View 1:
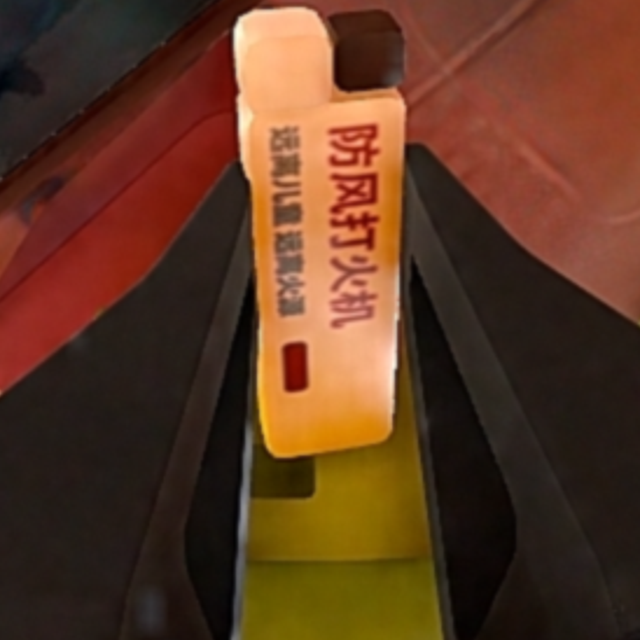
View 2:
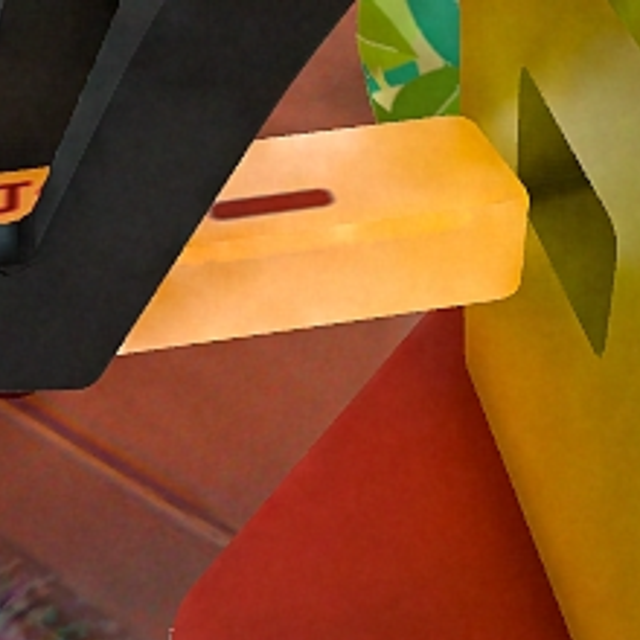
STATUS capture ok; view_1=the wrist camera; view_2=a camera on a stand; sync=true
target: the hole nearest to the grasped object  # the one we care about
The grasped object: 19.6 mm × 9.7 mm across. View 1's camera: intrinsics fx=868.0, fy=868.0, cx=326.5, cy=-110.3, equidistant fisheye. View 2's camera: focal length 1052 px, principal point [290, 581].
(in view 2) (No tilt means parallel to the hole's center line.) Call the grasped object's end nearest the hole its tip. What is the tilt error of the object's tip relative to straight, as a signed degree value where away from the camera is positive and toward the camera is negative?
+5°
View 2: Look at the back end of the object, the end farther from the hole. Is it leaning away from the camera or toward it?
Toward it
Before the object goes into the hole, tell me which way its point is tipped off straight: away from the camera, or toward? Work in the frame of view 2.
Away
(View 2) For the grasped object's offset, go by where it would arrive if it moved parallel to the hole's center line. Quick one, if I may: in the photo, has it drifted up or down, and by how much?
Up, 1.9 mm
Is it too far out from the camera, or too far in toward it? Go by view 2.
Too far out from the camera, 14.9 mm.
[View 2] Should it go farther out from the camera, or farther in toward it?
Farther in toward the camera, 14.9 mm.
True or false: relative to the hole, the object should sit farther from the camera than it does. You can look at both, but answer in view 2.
False
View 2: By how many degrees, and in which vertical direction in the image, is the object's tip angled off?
5° down
